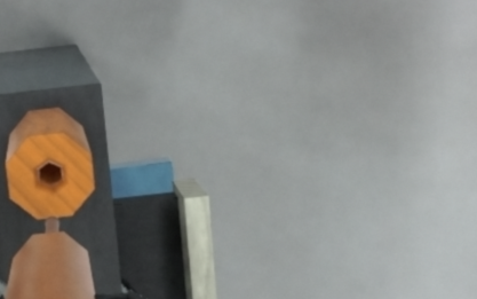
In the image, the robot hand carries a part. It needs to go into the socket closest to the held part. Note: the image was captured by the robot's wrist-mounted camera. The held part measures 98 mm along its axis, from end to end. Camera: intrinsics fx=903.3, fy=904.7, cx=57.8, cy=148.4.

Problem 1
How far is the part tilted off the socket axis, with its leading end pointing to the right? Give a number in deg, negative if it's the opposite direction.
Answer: 1

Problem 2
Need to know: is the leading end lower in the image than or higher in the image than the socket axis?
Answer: lower

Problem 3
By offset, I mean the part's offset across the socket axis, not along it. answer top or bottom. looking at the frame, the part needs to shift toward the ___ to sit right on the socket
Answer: top

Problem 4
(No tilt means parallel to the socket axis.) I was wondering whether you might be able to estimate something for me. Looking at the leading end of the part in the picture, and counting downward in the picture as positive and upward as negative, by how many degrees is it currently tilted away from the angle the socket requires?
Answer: +5°
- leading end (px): [52, 222]
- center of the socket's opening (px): [50, 176]
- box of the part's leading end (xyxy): [44, 214, 59, 229]
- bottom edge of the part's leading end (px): [52, 229]
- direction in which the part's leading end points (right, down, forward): [0.00, -0.10, 0.99]
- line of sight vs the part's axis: 10°

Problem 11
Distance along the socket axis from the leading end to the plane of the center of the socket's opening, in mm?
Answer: Unclear from nearly end-on: about 2 to 26 mm. A look from the side would settle it.
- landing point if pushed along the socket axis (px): [51, 207]
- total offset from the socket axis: 8.2 mm
